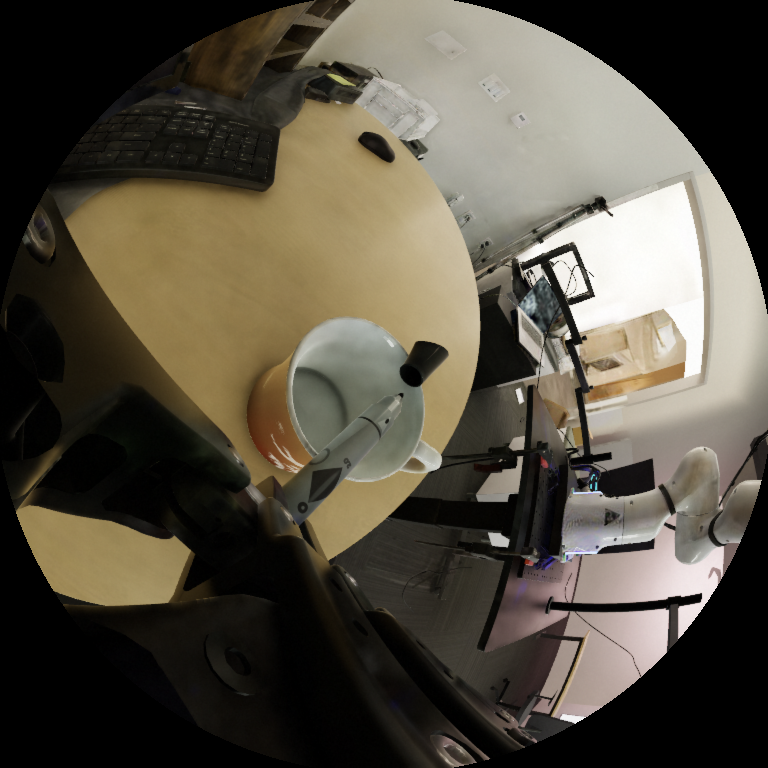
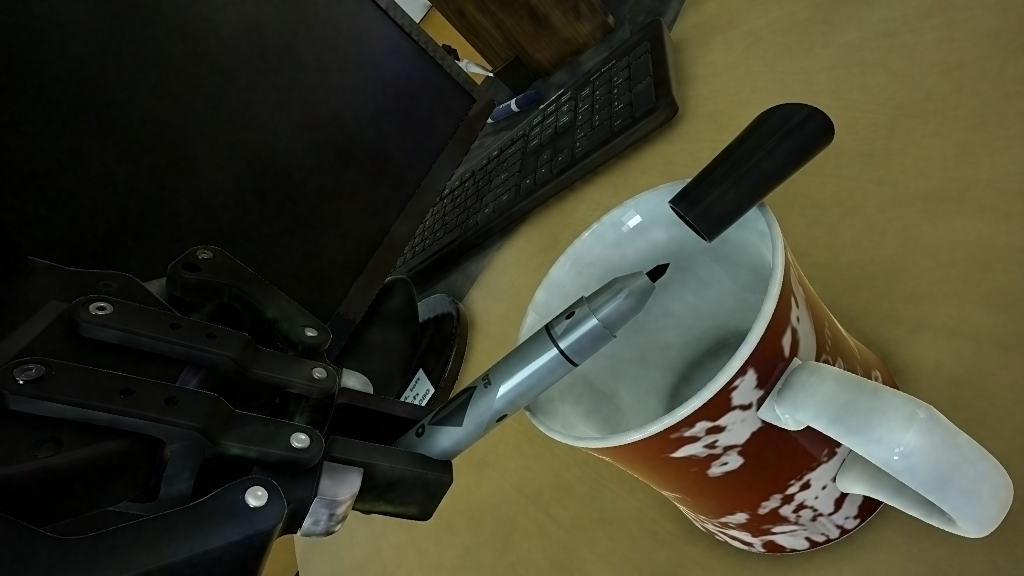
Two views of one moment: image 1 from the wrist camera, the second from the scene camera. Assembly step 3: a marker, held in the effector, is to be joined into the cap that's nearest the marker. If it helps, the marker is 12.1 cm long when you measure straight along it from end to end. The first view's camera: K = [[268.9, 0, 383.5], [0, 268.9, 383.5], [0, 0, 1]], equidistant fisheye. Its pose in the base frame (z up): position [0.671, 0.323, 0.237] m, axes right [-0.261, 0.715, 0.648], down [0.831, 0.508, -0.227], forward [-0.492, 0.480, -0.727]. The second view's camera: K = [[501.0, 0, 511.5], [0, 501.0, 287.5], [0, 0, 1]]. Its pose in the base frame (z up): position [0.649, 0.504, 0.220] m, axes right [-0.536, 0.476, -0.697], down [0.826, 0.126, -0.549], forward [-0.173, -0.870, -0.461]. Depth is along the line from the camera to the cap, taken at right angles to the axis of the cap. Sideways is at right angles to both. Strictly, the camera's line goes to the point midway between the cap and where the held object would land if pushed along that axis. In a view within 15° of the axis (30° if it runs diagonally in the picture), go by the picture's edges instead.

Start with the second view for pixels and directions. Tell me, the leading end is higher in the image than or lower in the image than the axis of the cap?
lower
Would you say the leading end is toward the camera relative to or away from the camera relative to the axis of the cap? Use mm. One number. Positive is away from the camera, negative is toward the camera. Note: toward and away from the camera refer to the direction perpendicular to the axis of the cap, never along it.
-2.6
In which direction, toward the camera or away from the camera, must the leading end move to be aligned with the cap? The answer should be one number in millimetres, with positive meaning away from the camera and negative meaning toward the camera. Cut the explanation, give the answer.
2.6
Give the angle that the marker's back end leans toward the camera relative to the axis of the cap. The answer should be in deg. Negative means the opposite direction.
1
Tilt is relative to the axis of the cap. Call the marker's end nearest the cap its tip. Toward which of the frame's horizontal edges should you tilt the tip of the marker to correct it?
Toward the top edge
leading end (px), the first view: [403, 392]
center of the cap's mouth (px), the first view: [411, 375]
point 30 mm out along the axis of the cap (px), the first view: [382, 404]
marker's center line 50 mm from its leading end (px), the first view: [350, 447]
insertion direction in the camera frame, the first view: [0.56, -0.51, 0.65]
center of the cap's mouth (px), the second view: [688, 223]
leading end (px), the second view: [670, 262]
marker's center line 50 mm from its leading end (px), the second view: [529, 370]
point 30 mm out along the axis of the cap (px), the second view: [607, 298]
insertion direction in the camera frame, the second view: [0.69, -0.69, -0.24]
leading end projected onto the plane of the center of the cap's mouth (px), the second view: [701, 234]
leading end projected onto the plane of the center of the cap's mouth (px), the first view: [412, 383]
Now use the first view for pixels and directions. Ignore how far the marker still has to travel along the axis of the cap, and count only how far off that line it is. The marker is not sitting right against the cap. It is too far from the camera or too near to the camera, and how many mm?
Too far from the camera, by 3.4 mm.
